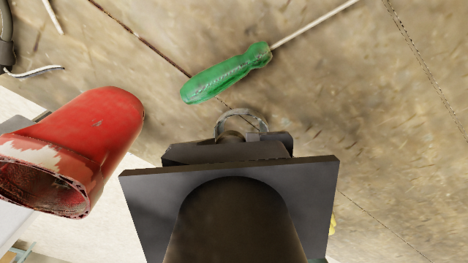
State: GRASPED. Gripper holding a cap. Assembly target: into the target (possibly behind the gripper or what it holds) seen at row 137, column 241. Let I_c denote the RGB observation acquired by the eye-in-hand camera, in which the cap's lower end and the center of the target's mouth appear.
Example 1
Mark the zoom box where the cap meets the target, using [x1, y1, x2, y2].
[160, 80, 280, 200]
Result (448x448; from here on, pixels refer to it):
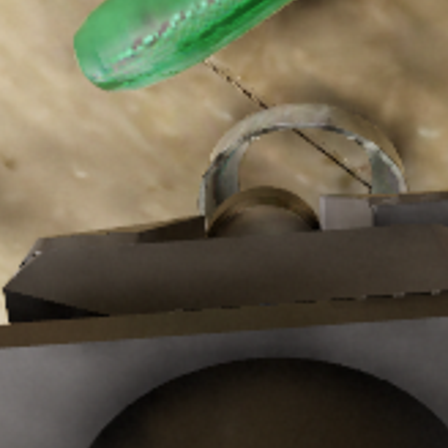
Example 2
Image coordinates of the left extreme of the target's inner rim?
[203, 205]
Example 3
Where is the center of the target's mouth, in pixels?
[303, 212]
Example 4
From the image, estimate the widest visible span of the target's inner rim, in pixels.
200 px
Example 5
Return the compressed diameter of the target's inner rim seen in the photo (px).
154 px
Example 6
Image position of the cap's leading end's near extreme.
[266, 185]
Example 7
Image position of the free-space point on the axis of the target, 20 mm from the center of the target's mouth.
[301, 259]
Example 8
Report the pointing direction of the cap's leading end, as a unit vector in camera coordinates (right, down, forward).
[-0.03, -0.35, 0.94]
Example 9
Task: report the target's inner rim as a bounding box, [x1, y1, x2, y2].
[204, 129, 403, 283]
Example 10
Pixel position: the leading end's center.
[264, 239]
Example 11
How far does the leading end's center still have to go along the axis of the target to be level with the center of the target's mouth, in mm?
18 mm
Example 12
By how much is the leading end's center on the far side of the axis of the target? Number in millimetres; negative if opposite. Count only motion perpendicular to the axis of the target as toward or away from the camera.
-4
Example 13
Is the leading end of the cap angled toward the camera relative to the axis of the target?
no
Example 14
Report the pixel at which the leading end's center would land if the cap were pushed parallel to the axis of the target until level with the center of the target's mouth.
[268, 199]
